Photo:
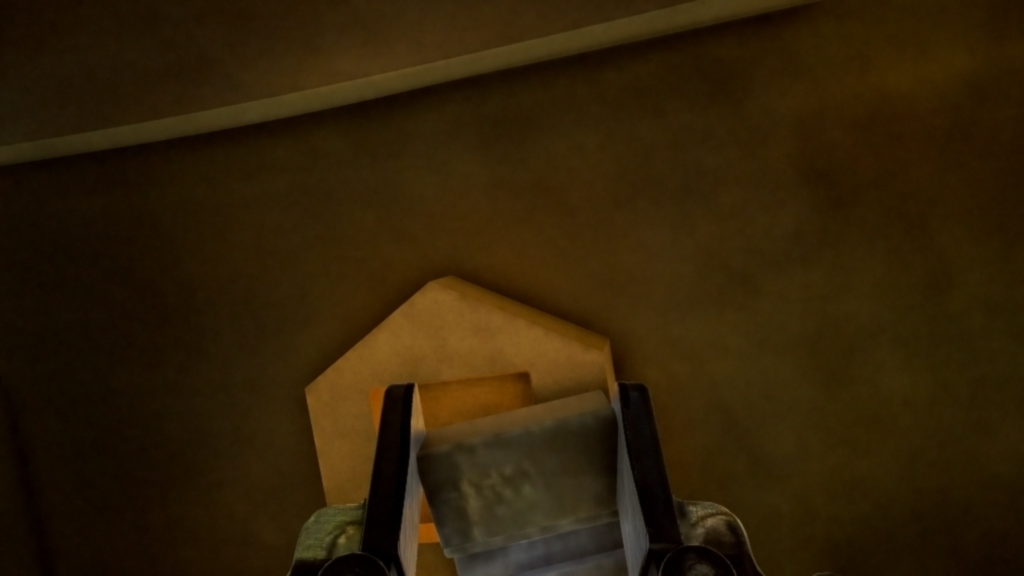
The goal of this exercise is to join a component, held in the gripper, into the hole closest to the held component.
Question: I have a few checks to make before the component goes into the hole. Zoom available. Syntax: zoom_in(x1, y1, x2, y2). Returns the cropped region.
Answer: zoom_in(320, 26, 870, 576)
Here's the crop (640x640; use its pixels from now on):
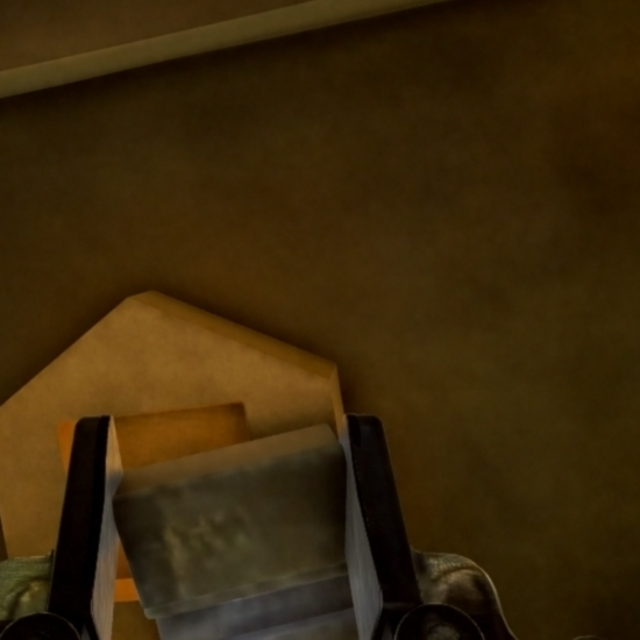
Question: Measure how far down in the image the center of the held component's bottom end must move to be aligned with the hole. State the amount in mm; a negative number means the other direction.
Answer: -2.5
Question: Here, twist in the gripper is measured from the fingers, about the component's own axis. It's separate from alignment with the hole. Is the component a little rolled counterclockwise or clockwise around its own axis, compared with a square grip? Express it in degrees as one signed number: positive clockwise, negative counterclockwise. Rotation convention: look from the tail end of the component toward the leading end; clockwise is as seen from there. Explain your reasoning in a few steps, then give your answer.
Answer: Across its leading end, its midline runs from (145, 568) to (350, 520)
Square in the fingers, that would run from (142, 545) to (353, 543)
So it's rolled about 13° counterclockwise
Answer: -13
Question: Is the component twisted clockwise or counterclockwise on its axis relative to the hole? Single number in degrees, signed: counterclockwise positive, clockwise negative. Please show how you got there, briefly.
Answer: Across its leading end, its midline runs from (145, 568) to (350, 520)
Matched to the hole, that would run from (144, 561) to (351, 527)
So it's rolled about 4° counterclockwise
Answer: +4
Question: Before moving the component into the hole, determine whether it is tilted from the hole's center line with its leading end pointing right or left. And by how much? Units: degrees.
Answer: 13 degrees left
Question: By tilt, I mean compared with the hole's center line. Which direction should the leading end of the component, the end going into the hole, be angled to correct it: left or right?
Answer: right
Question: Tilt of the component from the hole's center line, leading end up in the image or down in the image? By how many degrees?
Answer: 2 degrees down
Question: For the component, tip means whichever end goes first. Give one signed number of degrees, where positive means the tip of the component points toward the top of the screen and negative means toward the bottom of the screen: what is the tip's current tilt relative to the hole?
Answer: -2
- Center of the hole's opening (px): (163, 505)
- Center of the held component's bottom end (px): (248, 544)
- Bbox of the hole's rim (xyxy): [55, 400, 275, 603]
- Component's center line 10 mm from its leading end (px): (250, 564)
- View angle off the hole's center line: 27 degrees
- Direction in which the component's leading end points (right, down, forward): [-0.01, -0.07, 1.00]
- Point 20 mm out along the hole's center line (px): (133, 542)
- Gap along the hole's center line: 10.4 mm
